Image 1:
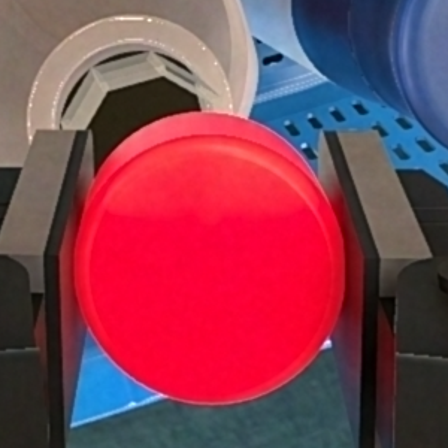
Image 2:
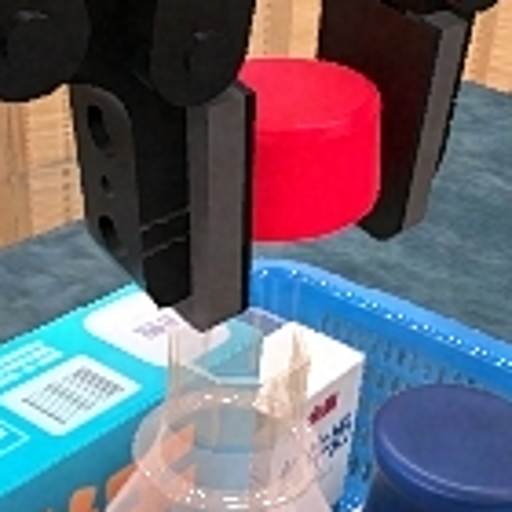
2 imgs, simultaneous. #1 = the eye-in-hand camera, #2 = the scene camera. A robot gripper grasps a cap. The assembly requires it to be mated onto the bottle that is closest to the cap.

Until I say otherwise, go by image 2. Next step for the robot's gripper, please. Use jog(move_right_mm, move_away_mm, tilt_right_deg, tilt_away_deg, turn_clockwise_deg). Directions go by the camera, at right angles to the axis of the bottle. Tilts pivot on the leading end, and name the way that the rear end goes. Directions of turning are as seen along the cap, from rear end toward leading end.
jog(-3.8, 1.5, 8, 5, 0)
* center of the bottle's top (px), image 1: (153, 149)
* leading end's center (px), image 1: (204, 231)
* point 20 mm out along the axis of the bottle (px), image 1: (177, 186)
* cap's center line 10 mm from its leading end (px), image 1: (207, 255)
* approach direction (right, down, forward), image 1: [-0.12, -0.06, 0.99]
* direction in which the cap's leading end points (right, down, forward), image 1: [0.04, -0.04, 1.00]
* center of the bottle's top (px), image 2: (239, 342)
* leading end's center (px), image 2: (279, 196)
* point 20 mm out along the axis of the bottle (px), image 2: (250, 233)
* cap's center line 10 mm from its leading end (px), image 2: (276, 133)
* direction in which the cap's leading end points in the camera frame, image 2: [-0.02, 0.83, 0.56]
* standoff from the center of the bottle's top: 27.2 mm
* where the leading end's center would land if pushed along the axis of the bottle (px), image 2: (262, 349)
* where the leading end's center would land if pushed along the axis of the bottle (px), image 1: (166, 174)
